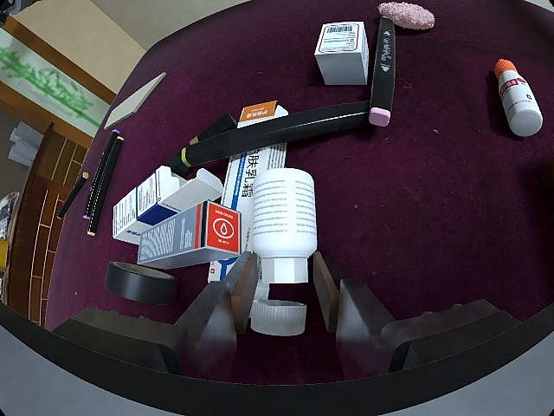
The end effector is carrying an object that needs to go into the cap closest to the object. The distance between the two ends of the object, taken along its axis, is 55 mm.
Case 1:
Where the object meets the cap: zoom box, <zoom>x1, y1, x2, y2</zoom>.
<zoom>170, 160, 350, 340</zoom>
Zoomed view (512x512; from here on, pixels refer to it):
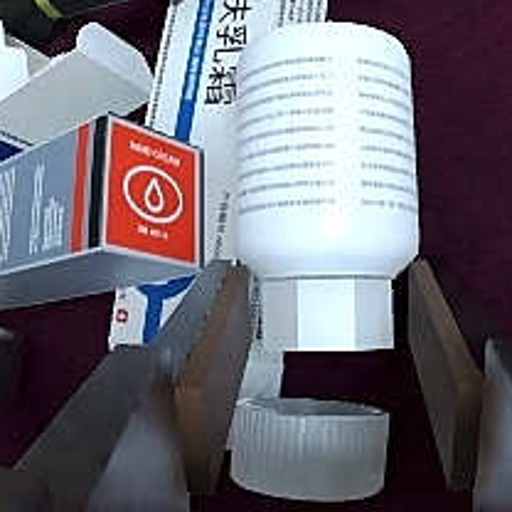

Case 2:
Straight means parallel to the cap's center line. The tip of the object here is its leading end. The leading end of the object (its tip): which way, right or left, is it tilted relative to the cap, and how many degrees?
Right, 5.1°

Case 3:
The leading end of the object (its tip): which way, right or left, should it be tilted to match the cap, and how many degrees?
Left, 5.1°

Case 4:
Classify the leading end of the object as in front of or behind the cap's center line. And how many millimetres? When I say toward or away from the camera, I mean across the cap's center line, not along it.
Hard to tell from this view: somewhere between 14.0 mm in front and 5.0 mm behind. I'd look again from closer, or from another side.

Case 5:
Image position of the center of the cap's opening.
[313, 406]

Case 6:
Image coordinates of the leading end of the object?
[328, 348]

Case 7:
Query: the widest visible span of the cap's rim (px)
133

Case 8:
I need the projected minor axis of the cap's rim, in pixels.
14

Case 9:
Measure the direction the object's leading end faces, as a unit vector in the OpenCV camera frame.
[0.01, 0.96, -0.28]

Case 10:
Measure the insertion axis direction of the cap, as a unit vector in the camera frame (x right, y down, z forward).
[-0.08, 0.95, -0.29]

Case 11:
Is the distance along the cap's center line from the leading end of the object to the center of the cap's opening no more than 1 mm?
No

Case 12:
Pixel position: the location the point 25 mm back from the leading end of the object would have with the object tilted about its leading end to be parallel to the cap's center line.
[338, 210]

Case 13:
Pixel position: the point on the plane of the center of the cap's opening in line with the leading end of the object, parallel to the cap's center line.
[322, 413]
